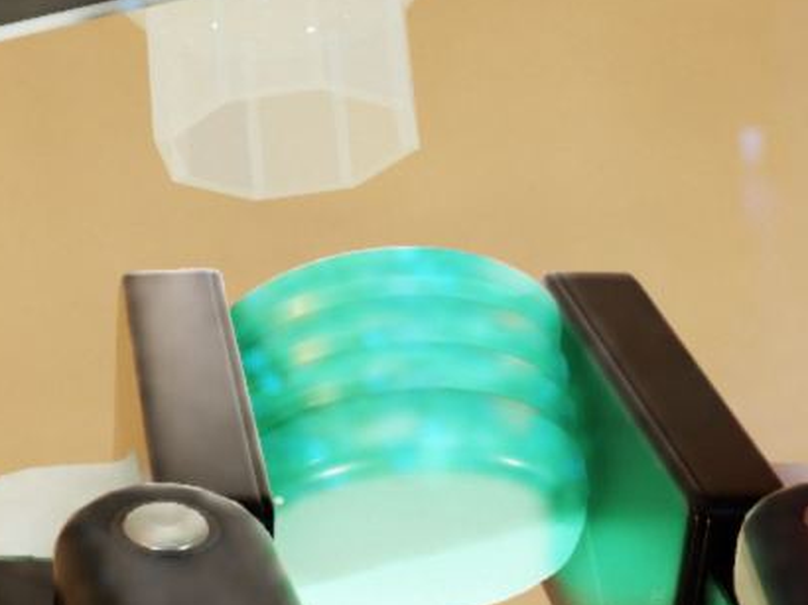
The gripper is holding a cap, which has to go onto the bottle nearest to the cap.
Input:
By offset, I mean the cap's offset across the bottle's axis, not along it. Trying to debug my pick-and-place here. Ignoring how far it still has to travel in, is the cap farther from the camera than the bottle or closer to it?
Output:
Closer

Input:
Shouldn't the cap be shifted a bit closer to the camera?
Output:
No

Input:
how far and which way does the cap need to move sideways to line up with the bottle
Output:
5.5 mm left

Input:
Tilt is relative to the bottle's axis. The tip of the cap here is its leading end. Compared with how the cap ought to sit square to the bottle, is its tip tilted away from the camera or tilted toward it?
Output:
Away from the camera

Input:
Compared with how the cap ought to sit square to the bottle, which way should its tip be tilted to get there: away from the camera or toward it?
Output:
Toward it

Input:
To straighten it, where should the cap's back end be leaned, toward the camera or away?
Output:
It should be leaned away from the camera.
